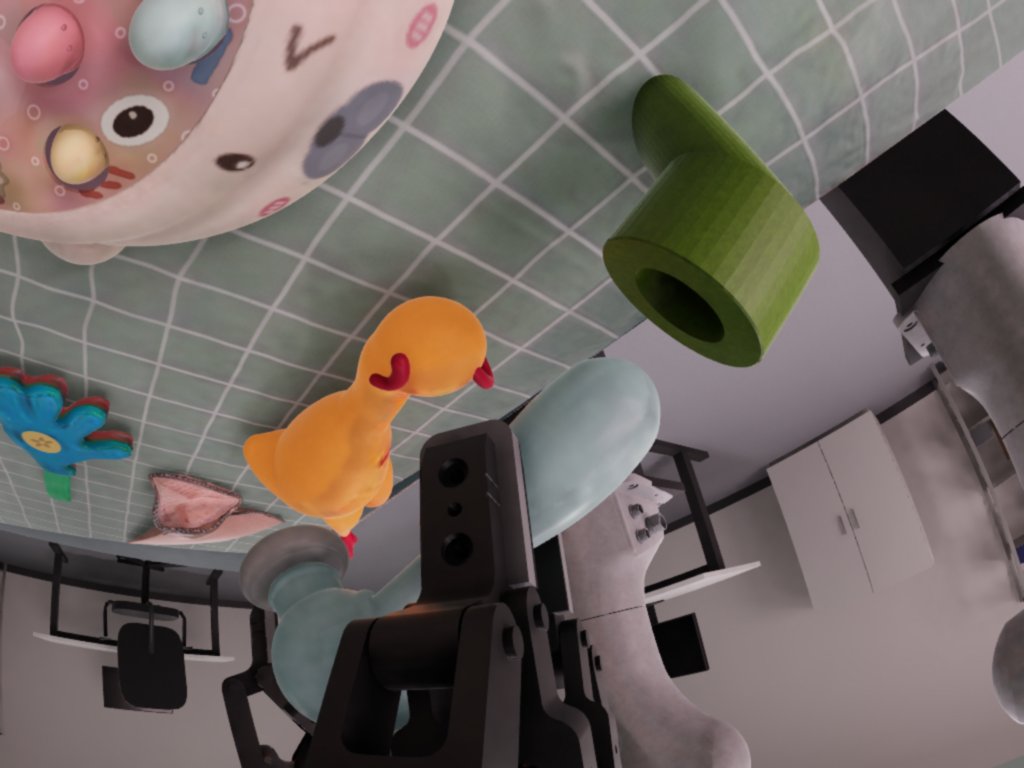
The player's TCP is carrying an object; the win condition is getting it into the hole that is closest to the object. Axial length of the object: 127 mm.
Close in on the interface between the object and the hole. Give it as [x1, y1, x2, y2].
[280, 120, 900, 740]
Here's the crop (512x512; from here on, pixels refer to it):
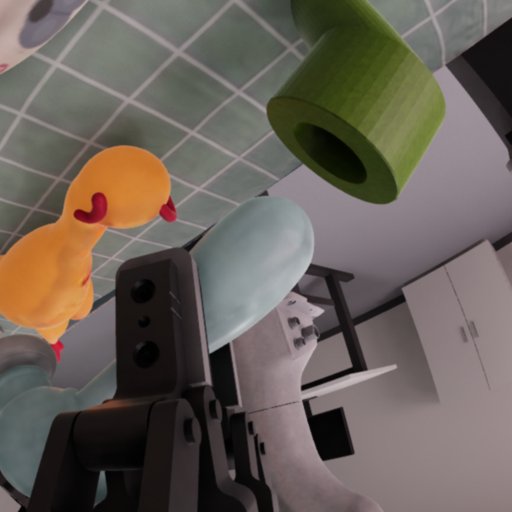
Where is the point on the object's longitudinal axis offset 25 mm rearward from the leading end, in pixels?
[245, 265]
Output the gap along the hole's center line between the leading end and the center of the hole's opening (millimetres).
29.5
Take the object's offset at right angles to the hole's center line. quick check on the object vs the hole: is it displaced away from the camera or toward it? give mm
toward the camera, 19.9 mm
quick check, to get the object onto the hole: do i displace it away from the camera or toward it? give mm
away from the camera, 19.9 mm
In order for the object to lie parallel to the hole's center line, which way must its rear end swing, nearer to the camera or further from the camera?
Further
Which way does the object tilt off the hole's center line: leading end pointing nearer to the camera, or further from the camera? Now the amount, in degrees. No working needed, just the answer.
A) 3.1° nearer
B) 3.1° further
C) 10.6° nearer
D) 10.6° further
D
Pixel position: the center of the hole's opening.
[329, 154]
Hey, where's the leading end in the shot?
[299, 210]
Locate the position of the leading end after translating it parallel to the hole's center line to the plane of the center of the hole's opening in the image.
[348, 142]
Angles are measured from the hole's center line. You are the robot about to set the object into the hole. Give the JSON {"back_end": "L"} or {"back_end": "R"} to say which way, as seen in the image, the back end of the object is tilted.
{"back_end": "L"}
